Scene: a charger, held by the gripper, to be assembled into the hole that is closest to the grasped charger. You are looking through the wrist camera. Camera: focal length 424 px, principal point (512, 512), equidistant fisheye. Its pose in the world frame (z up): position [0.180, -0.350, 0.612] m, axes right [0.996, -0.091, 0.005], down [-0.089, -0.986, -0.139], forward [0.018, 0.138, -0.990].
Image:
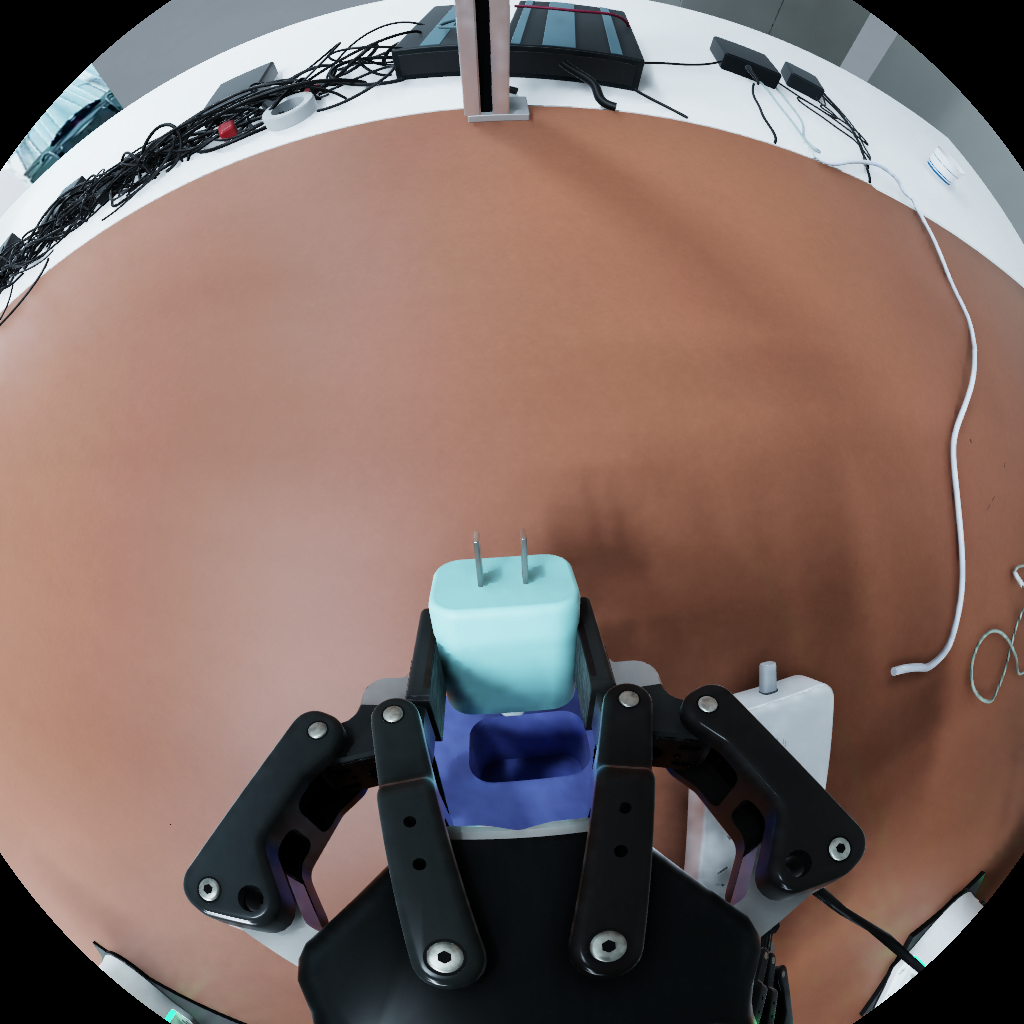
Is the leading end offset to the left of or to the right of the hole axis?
left
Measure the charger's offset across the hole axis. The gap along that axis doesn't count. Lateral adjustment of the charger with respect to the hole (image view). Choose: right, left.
Right
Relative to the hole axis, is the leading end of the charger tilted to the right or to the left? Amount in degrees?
left, 1 degree
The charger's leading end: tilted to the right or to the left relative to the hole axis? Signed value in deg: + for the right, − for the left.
-1
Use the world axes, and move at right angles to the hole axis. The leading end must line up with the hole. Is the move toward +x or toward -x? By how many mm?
+x, 4.6 mm
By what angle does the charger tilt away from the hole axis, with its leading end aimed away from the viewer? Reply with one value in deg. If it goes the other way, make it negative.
0
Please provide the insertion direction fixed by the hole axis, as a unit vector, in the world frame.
[0.00, -0.84, -0.54]
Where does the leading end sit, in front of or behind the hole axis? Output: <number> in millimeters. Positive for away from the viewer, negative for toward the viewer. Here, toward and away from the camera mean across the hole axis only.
9.2
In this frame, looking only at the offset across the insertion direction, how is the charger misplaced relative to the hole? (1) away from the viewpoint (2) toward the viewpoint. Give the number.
1
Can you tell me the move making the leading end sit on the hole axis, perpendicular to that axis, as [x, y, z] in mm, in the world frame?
[4.6, -4.9, 7.7]
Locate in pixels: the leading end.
(512, 711)
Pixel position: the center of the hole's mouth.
(528, 745)
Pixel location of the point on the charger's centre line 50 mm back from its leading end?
(504, 606)
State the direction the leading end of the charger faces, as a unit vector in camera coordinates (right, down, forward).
[0.05, 0.91, 0.41]
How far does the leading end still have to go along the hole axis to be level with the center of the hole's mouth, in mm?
10.2 mm
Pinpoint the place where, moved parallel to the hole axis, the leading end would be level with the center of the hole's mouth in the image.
(514, 727)
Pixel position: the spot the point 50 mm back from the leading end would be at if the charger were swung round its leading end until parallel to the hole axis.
(500, 607)
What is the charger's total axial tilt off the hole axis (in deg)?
1 degree
